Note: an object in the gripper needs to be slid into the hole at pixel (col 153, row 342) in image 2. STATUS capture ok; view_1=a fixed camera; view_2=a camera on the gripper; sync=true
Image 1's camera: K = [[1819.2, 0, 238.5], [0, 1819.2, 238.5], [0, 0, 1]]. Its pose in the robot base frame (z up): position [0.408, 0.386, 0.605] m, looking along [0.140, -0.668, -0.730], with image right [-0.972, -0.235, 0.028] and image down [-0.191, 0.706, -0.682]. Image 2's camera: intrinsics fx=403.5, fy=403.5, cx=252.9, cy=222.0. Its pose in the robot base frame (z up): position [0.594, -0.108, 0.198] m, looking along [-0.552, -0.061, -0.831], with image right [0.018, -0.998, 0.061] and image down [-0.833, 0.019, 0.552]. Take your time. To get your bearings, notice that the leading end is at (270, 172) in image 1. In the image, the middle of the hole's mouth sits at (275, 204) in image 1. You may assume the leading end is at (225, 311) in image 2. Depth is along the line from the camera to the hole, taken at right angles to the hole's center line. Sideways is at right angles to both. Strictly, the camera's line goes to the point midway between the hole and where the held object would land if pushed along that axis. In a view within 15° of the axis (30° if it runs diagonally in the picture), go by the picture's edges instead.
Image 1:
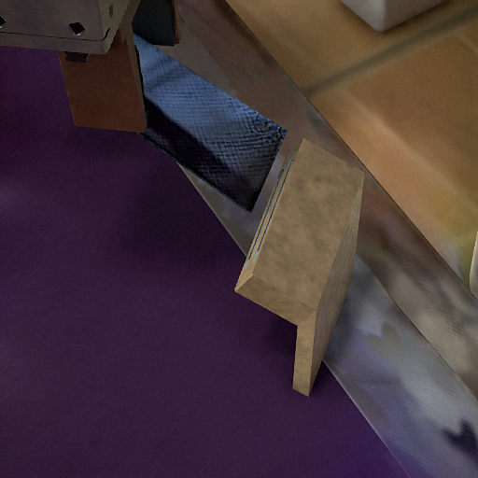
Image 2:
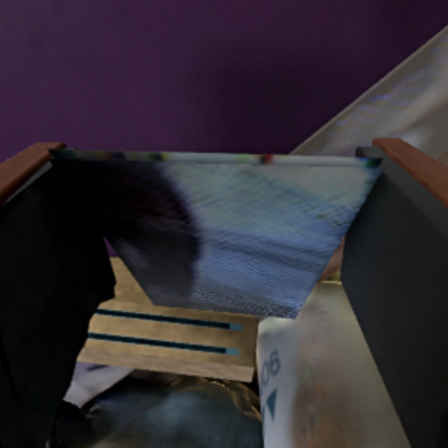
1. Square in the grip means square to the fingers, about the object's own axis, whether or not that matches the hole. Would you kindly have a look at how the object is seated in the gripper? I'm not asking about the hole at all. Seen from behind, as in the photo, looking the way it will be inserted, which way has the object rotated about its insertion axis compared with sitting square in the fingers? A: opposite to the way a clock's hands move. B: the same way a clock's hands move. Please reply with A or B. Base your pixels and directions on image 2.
B
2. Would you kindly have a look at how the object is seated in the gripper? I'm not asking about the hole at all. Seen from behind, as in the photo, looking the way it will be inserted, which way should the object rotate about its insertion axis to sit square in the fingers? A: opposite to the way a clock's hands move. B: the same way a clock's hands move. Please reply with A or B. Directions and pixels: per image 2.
A
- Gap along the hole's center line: 3 mm
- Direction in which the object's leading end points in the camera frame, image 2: [-0.05, 0.41, 0.91]
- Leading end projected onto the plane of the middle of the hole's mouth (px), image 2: (225, 314)
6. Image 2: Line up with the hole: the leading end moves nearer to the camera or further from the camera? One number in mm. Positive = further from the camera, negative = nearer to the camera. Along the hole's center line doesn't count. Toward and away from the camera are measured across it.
0
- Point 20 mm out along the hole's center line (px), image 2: (141, 324)
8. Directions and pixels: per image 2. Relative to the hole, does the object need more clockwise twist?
Yes.
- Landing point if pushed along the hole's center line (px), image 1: (277, 176)
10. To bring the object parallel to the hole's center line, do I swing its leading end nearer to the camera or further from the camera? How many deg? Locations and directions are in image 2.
Nearer, 5.3°
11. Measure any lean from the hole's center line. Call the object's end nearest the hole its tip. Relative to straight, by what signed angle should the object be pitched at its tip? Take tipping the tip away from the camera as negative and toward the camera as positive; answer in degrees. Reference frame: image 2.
+5.3°
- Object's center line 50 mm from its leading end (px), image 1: (165, 102)
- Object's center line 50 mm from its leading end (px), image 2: (222, 258)
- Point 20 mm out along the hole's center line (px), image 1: (229, 179)
